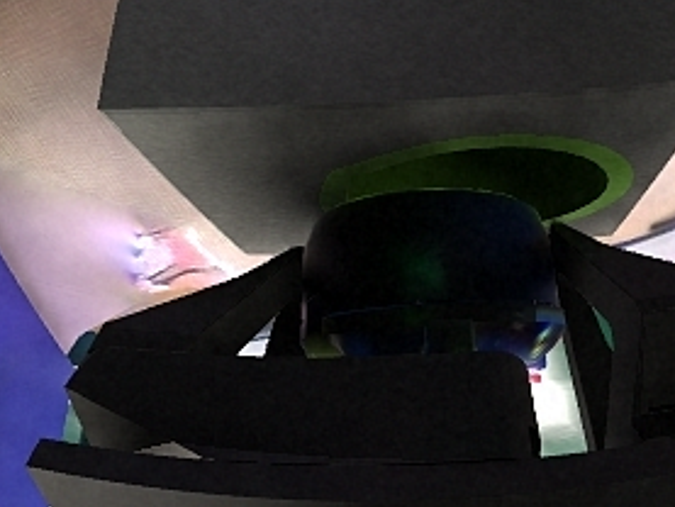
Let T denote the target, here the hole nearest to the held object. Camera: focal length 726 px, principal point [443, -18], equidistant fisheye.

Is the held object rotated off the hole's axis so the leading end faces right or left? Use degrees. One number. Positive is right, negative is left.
0
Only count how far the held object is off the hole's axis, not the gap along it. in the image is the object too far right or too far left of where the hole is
too far left
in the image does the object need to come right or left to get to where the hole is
right
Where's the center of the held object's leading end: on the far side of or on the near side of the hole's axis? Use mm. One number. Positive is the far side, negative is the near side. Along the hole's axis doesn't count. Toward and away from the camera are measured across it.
6.7
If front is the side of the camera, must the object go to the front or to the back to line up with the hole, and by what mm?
To the front, 6.7 mm.
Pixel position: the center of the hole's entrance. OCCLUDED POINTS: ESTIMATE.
[477, 197]
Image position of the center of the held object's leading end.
[426, 218]
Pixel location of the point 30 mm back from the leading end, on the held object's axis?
[432, 335]
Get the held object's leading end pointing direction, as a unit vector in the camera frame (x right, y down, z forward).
[-0.06, -0.83, 0.56]
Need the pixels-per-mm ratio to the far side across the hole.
1.2
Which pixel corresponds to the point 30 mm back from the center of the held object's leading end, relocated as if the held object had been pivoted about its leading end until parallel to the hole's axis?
[432, 334]
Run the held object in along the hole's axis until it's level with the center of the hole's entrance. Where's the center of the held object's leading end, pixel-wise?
[425, 208]
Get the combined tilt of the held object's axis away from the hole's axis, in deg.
1°
